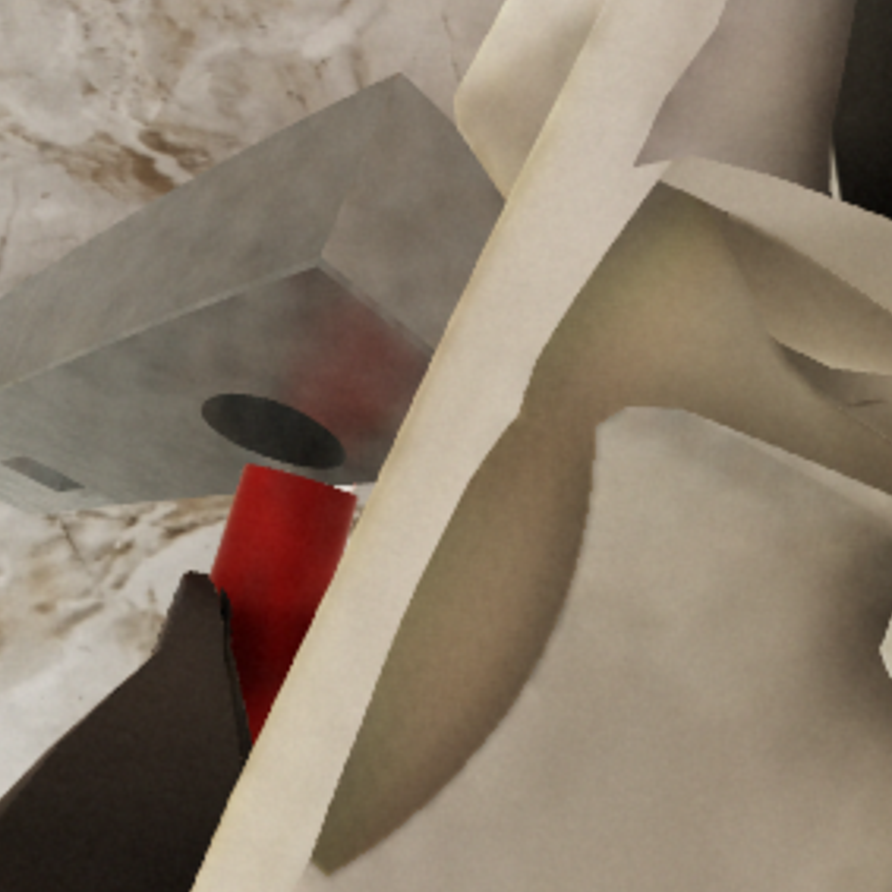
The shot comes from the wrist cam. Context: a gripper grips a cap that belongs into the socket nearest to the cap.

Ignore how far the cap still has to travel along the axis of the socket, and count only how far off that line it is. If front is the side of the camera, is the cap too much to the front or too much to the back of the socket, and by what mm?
Too much to the front, 5 mm.
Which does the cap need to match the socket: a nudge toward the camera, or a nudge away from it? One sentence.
It needs a nudge away from the camera.
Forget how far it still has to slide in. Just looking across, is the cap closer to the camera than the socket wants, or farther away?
closer
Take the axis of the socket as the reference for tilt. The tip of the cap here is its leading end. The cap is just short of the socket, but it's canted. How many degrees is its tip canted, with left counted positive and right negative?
+4°
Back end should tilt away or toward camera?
toward
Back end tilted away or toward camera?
away
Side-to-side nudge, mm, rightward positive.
-6 mm
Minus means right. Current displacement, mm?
-6 mm
